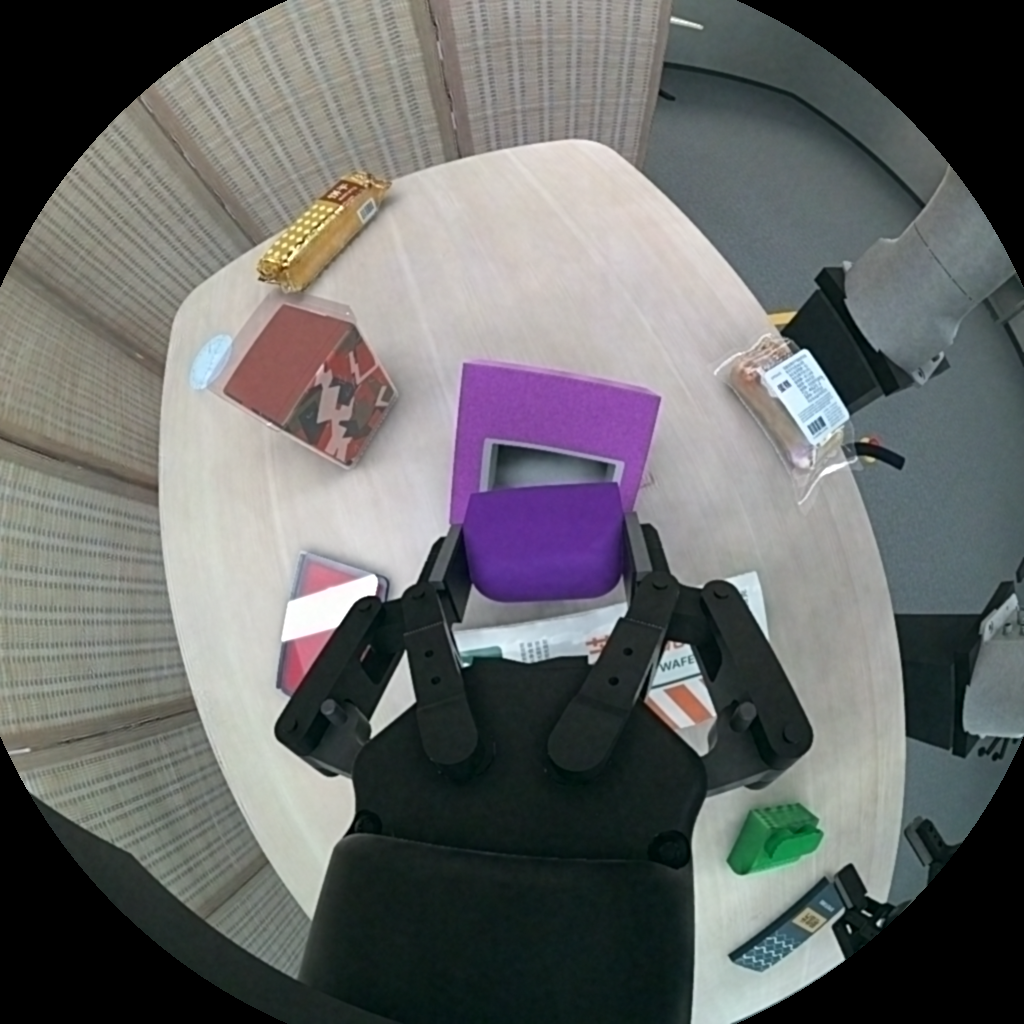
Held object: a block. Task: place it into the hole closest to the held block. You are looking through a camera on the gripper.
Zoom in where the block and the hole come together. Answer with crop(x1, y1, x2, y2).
crop(440, 390, 660, 610)
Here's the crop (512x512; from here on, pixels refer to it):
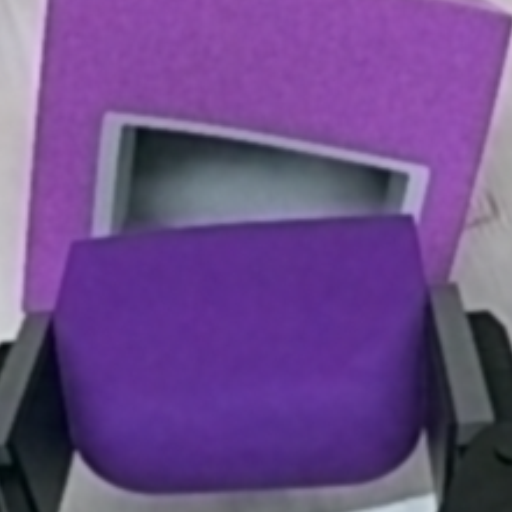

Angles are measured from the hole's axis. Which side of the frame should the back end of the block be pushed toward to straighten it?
Left

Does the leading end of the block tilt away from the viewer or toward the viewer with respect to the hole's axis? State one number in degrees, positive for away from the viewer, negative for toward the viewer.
-20

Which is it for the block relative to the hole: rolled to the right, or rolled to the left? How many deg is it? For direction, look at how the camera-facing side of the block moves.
Left, 15 degrees

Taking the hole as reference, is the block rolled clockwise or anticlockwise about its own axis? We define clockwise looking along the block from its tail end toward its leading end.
Anticlockwise

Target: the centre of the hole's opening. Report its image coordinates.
[255, 214]

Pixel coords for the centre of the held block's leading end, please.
[248, 281]

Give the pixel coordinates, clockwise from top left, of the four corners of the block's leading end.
[68, 233], [415, 207], [411, 326], [105, 344]

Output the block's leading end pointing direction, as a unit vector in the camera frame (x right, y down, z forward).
[0.07, -0.71, 0.70]

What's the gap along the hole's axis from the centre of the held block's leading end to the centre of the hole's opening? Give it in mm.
37 mm

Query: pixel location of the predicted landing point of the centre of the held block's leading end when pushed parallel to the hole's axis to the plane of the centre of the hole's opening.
[256, 213]
